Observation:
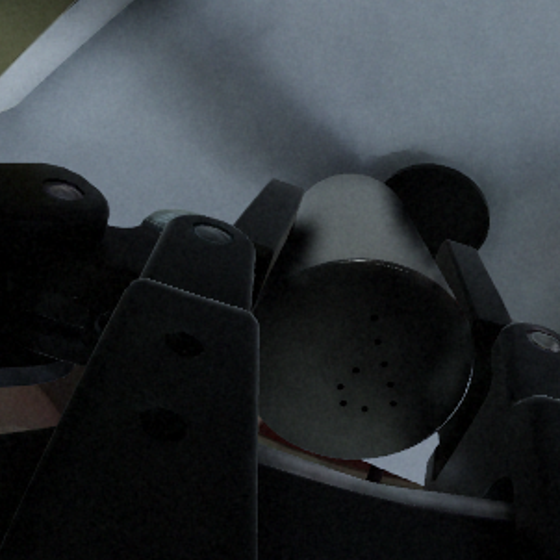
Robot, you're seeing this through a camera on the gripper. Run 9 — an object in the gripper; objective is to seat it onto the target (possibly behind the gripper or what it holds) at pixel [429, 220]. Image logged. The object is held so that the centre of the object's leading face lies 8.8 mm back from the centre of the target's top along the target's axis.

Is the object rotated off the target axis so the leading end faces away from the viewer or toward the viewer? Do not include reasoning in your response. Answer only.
away
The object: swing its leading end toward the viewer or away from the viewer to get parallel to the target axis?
toward
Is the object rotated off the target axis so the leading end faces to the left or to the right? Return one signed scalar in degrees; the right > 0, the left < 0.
-9
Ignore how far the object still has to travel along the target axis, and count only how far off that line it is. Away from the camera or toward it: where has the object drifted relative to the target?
Away from it
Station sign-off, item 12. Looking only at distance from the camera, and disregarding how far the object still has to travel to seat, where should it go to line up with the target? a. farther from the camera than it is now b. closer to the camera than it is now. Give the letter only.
b
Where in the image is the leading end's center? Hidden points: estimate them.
(350, 231)
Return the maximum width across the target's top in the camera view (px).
120 px
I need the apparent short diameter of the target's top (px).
99 px
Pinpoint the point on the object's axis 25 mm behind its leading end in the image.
(351, 258)
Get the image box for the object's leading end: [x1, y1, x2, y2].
[290, 173, 409, 287]
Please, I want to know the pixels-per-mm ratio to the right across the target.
3.7
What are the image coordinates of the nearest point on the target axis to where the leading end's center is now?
(424, 239)
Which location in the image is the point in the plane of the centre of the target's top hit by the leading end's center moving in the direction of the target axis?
(358, 214)
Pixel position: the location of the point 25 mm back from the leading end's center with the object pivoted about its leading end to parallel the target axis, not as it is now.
(320, 290)
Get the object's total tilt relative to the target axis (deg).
26°
